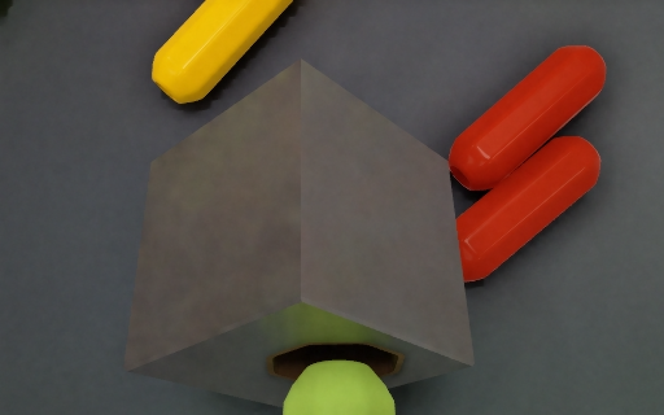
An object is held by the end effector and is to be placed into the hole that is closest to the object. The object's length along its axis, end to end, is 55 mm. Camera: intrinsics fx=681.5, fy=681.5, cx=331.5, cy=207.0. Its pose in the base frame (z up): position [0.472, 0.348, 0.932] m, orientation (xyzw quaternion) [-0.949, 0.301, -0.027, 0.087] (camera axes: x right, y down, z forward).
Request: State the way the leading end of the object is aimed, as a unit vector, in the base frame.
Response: [0.54, 0.77, -0.34]
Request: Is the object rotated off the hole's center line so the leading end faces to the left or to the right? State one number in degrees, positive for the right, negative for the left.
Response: 1
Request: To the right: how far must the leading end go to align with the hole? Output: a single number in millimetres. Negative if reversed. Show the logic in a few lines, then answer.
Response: Leading end at (338, 369), hole at (334, 364)
Gap along the axis ≈ 1.3 mm
Pushed straight in, it lands at (337, 361)
Its miss has a component of 3.0 px to the right
Scale that way ≈ 5.88 px/mm
Offset = 3.0 / 5.88 = 0.5 mm
Final answer: -0.5
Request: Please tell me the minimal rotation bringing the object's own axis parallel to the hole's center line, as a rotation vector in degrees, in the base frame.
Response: [0, 0, 1]
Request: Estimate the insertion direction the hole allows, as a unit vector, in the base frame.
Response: [0.52, 0.78, -0.34]
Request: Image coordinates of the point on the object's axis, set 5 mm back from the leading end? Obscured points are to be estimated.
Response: (338, 399)
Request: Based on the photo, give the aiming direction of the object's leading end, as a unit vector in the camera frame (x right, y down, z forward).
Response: [-0.01, -0.86, 0.51]
